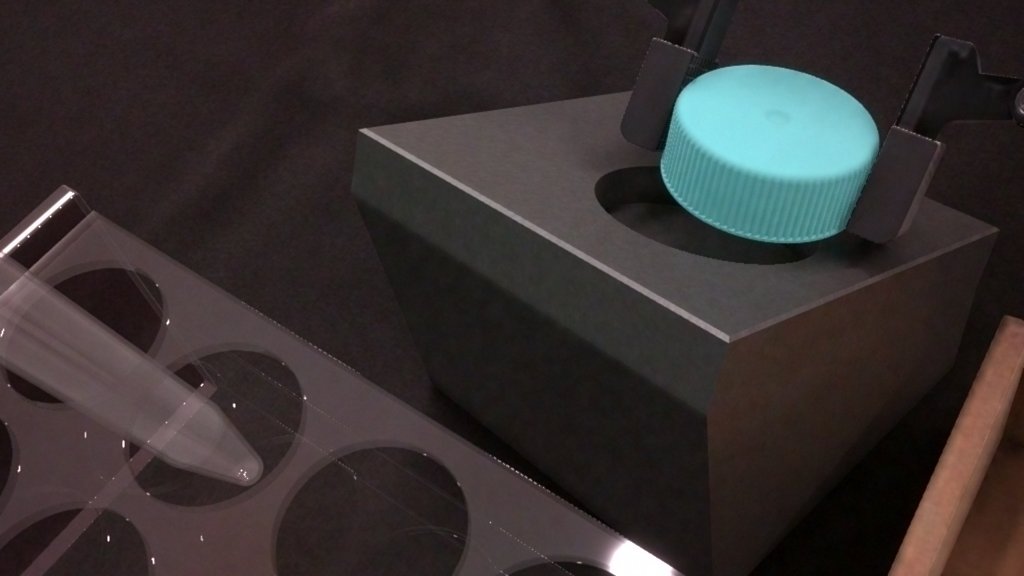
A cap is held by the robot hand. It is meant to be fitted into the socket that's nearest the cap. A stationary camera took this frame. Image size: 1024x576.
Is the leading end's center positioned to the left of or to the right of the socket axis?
right

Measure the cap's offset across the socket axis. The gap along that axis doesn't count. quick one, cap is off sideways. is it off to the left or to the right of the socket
to the right

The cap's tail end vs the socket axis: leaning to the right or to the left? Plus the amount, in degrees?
1° left

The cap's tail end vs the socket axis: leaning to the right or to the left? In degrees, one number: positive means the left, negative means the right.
1

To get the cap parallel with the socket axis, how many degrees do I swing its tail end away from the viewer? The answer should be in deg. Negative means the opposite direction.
16

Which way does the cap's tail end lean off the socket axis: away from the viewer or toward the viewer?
toward

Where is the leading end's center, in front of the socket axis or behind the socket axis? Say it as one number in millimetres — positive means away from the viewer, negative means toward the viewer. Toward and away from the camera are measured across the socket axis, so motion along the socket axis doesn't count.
3.7

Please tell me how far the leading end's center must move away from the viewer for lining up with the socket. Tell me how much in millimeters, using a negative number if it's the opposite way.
-3.7
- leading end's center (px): (761,178)
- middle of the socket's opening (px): (707,211)
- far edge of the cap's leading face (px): (774,125)
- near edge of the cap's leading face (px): (746,238)
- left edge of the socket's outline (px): (596,181)
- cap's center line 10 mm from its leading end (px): (774,130)
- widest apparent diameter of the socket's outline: 233 px
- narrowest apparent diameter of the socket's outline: 82 px
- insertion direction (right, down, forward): [-0.17, 0.88, 0.45]
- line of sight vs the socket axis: 69°
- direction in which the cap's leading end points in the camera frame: [-0.07, 0.74, 0.67]
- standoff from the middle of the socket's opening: 7.0 mm
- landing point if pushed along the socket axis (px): (750,215)
